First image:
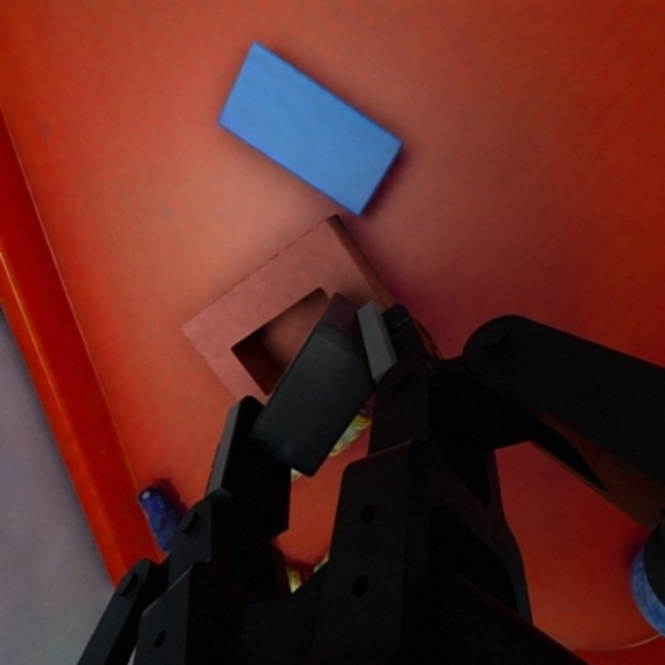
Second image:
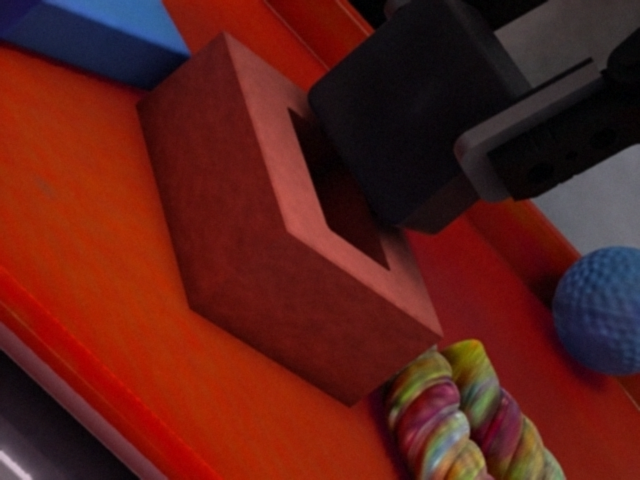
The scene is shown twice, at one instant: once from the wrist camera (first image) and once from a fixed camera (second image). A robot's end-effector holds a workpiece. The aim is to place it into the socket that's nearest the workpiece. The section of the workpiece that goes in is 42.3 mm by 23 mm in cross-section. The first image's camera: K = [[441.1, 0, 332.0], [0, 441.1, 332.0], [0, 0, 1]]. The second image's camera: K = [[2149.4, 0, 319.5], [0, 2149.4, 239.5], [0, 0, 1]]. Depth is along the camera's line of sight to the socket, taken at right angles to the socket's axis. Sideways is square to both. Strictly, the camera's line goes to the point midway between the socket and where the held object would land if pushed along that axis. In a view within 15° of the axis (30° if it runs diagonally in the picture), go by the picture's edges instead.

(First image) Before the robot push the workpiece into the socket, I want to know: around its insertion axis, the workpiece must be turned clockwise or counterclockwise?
Clockwise
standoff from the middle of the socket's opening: 3.1 mm
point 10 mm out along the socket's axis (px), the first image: (285,353)
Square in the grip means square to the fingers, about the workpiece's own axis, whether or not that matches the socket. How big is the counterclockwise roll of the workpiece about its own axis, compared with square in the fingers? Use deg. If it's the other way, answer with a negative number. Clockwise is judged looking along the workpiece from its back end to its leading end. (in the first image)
+20
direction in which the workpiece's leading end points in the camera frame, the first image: [0.13, -0.27, 0.95]
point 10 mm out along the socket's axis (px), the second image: (370,162)
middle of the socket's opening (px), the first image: (292,344)
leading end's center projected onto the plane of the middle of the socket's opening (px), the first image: (334,351)
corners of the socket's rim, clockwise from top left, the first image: (229,348), (320,285), (358,340), (267,397)
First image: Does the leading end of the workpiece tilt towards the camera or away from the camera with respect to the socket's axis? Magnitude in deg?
away, 2 deg
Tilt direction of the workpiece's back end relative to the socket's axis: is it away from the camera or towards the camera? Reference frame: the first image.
towards
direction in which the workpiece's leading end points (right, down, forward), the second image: [-0.73, 0.61, 0.33]
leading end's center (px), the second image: (364,168)
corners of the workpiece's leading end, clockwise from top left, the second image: (301,96), (346,112), (427,240), (384,228)
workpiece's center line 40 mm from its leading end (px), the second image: (489,63)
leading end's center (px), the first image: (333,354)
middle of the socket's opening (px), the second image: (338,187)
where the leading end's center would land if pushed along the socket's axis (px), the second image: (355,176)
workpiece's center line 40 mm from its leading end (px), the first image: (314,401)
